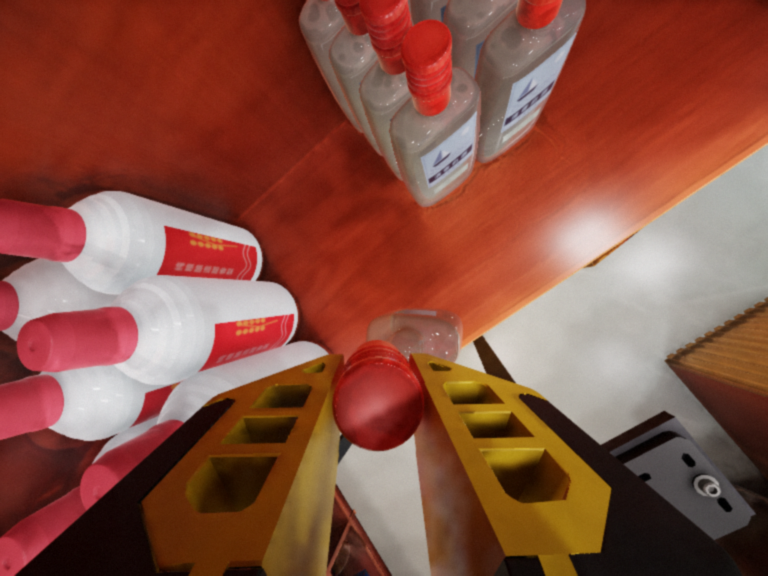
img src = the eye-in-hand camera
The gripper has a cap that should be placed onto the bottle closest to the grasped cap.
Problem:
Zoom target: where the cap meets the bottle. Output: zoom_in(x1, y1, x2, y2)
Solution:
zoom_in(260, 270, 440, 450)
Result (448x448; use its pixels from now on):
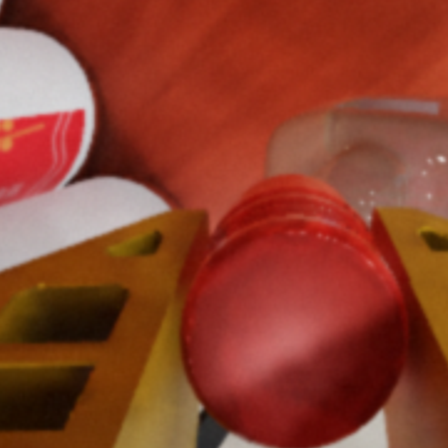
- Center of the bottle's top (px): (342, 213)
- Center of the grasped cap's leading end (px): (290, 244)
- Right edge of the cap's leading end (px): (361, 243)
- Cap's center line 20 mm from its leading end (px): (292, 286)
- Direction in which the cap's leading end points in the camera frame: [-0.03, 0.03, 1.00]
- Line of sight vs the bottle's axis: 16.3°
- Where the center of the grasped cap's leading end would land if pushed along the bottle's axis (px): (333, 203)

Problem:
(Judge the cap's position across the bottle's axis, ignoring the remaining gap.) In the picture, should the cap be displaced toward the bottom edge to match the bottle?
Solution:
Yes

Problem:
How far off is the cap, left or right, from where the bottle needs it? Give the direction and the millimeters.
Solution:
1.8 mm left
